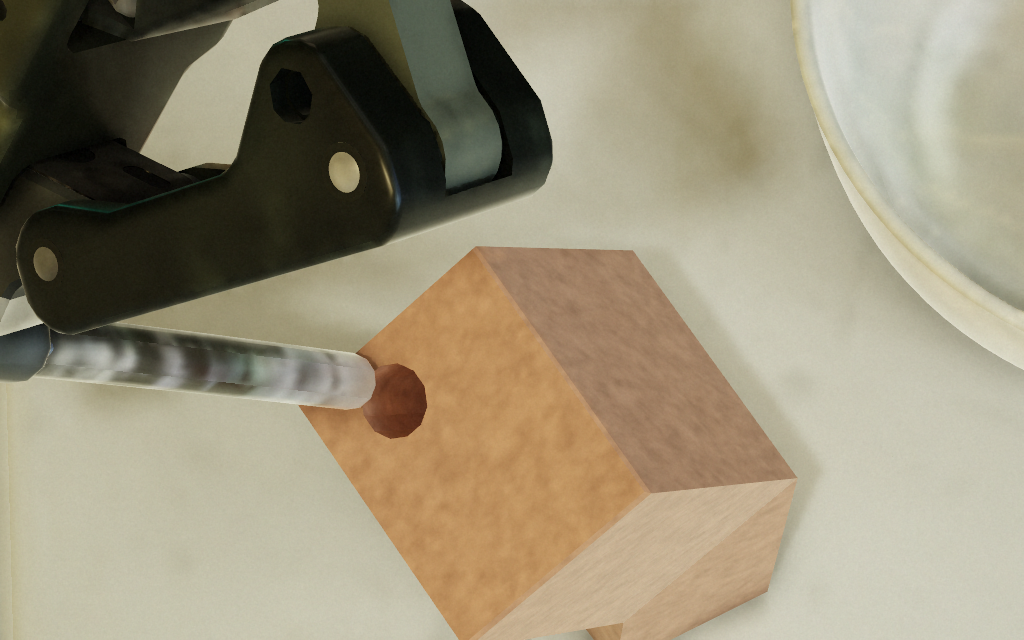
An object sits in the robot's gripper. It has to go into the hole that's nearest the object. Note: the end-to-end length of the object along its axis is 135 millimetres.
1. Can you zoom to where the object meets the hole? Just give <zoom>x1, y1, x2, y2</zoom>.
<zoom>240, 280, 480, 520</zoom>
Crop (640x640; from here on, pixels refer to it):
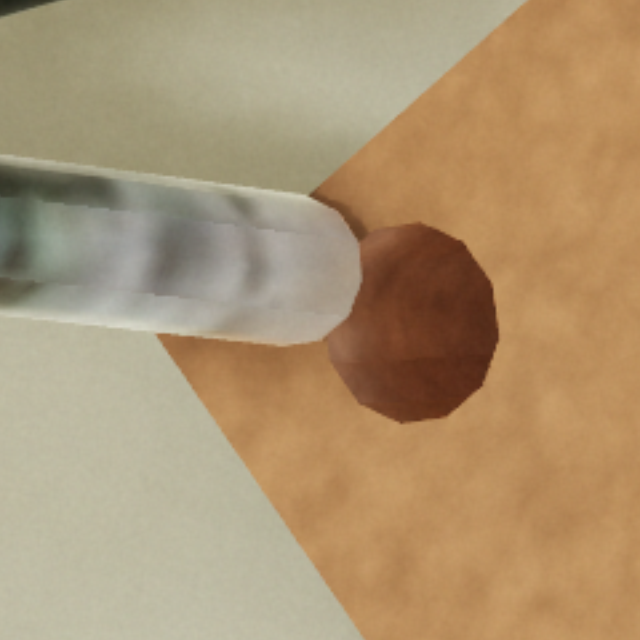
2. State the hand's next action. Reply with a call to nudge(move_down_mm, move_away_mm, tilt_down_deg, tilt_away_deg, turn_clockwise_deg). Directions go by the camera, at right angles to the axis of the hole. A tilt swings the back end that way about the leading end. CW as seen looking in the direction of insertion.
nudge(3.1, -4.4, 4, -2, 0)
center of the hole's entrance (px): (410, 322)
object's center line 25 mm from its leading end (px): (66, 245)
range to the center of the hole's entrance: 59.4 cm
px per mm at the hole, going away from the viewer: 16.0
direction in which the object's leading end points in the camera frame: [0.48, 0.07, 0.88]
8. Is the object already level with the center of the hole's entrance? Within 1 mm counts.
no
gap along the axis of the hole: 4 mm
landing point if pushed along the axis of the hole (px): (338, 270)
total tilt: 5°
